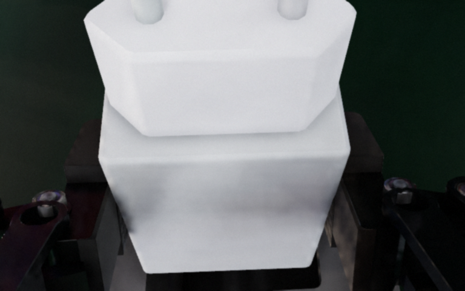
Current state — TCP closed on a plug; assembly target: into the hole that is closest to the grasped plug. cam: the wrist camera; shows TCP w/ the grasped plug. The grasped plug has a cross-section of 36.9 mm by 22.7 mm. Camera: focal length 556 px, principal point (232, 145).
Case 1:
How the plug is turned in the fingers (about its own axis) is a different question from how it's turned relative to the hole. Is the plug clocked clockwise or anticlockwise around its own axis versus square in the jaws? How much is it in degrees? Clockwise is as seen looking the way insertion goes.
0°

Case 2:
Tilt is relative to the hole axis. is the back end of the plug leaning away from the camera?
no

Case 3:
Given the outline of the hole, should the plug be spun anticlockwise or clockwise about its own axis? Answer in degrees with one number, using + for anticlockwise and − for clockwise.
-2

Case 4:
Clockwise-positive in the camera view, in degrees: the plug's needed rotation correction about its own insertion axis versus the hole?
2°

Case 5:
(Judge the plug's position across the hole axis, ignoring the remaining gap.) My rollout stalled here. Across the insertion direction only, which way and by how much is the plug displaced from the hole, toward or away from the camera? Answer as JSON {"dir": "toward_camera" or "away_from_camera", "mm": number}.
{"dir": "away_from_camera", "mm": 1.8}

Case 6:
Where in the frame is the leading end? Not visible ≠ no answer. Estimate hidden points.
(226, 223)

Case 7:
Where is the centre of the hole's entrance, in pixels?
(231, 239)

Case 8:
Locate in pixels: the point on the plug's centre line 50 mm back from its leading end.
(222, 90)

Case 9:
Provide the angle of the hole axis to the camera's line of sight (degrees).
24°

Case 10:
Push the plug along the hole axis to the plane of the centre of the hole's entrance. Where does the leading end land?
(229, 232)
